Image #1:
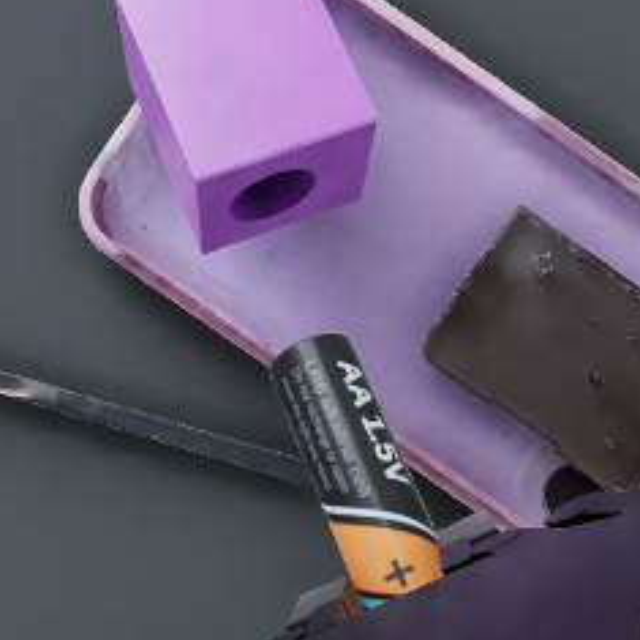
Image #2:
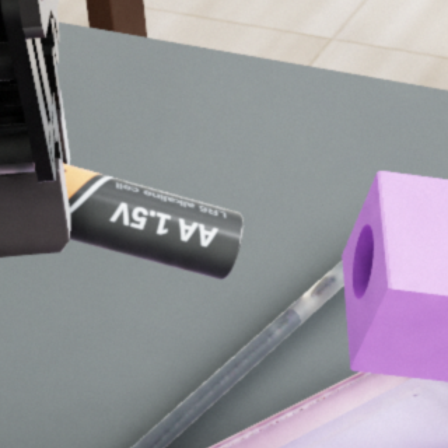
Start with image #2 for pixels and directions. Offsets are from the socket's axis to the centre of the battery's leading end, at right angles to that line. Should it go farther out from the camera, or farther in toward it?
Farther in toward the camera, 6.6 mm.

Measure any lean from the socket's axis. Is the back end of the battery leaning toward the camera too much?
Yes

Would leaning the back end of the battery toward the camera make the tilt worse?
Yes

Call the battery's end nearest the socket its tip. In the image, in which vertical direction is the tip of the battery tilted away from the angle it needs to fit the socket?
Down

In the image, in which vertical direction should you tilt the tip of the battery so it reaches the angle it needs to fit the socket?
Up

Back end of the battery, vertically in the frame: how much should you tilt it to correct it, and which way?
8°, down
